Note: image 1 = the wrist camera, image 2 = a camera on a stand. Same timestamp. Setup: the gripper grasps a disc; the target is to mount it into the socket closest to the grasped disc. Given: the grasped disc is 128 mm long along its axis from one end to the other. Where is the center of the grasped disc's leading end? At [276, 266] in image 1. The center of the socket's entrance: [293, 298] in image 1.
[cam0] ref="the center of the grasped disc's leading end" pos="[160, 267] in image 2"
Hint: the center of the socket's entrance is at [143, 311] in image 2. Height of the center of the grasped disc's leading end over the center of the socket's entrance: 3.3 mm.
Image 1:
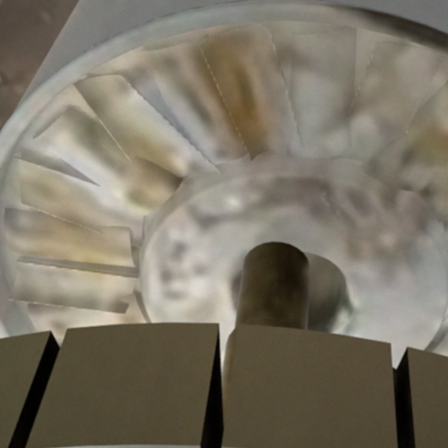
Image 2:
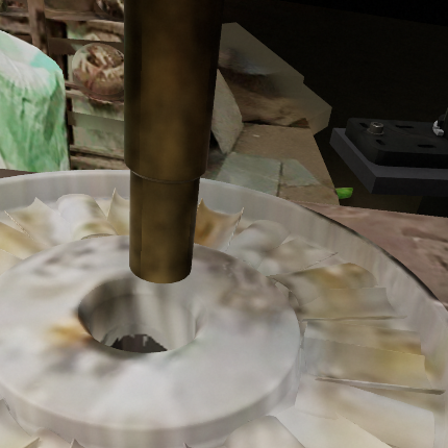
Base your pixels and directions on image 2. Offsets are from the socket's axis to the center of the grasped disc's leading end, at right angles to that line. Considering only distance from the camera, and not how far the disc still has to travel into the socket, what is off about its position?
It is too far from the camera

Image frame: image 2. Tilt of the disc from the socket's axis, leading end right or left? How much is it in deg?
left, 1°
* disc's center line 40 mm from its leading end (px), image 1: [262, 431]
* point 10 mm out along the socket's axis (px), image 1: [290, 333]
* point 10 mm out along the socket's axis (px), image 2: [144, 267]
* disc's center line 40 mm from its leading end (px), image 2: [171, 52]
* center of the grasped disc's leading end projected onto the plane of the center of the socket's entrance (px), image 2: [159, 280]
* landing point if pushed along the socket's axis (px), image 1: [277, 255]

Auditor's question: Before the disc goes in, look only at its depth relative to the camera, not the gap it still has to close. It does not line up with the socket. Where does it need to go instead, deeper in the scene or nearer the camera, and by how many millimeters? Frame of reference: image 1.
Deeper in the scene, 11 mm
